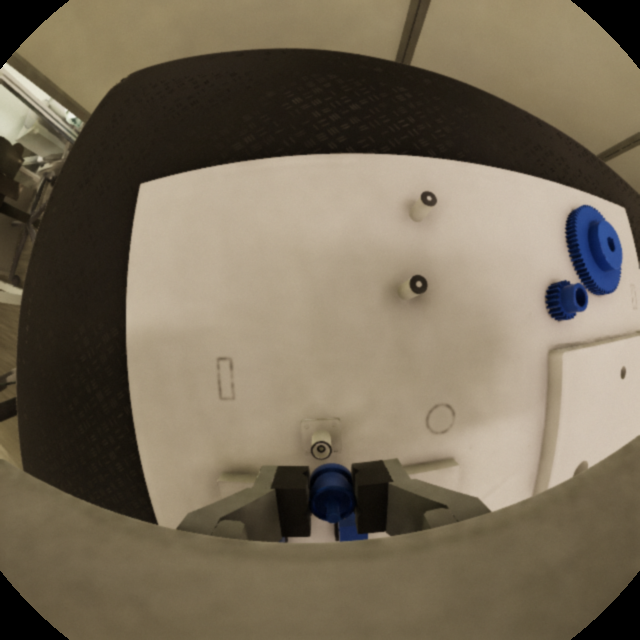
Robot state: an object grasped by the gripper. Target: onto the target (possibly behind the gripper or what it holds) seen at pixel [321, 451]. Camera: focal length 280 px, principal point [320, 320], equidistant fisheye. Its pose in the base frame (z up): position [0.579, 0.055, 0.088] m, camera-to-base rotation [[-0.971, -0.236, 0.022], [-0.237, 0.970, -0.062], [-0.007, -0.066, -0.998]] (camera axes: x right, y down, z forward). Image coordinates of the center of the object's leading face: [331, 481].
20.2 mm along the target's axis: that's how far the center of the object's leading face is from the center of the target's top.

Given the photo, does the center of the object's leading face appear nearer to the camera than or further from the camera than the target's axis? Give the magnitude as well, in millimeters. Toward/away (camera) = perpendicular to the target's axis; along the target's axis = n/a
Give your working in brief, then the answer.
Leading end at [331, 481], target at [321, 451]
Gap along the axis ≈ 20.2 mm
Pushed straight on, it lands at [329, 457]
Its miss has a component of 6.9 px further from the camera
Scale that way ≈ 2.21 px/mm
Offset = 6.9 / 2.21 = 3.1 mm
So: 3.1 mm further
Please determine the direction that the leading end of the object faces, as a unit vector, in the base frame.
[0.00, 0.00, -1.00]
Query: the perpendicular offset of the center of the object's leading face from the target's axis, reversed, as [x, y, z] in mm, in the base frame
[3.9, -2.1, 0.0]
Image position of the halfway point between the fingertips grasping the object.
[331, 481]
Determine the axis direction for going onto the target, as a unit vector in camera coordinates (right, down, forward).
[0.01, 0.07, 1.00]
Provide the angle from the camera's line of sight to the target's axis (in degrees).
23
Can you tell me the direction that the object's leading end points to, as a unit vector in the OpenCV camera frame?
[0.01, 0.06, 1.00]
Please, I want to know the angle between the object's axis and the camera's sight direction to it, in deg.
29
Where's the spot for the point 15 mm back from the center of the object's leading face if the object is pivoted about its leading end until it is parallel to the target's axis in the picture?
[332, 505]
